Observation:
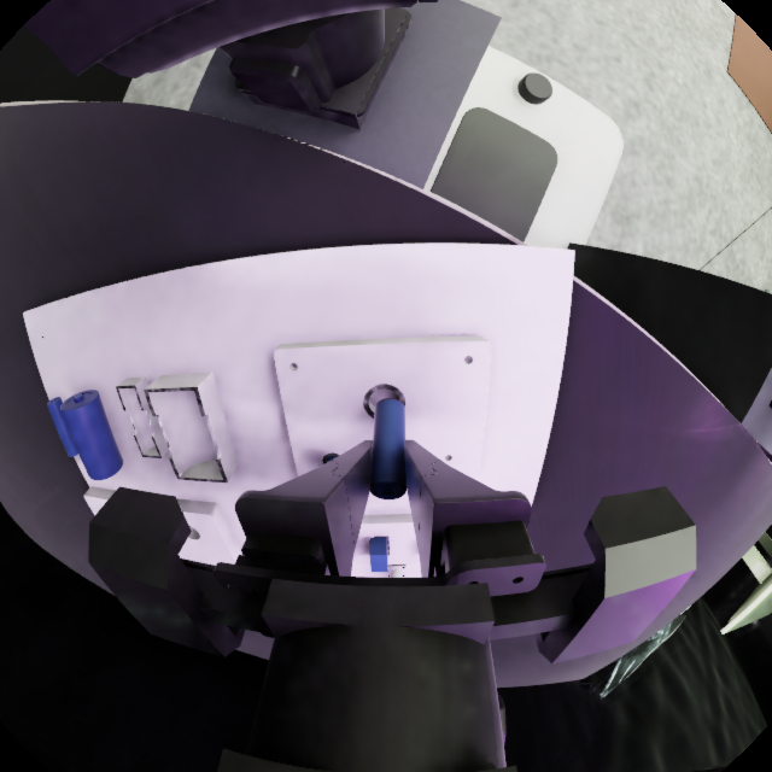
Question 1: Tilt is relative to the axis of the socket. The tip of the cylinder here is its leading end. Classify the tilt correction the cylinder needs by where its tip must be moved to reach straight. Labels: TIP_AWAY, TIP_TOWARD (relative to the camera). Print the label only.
TIP_AWAY
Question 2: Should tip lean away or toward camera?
away
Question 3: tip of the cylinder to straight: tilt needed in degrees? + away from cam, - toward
+18°
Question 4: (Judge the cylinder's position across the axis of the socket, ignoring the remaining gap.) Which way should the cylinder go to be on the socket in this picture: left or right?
left
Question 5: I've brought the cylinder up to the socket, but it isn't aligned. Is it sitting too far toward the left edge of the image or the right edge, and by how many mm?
The right edge, 3 mm
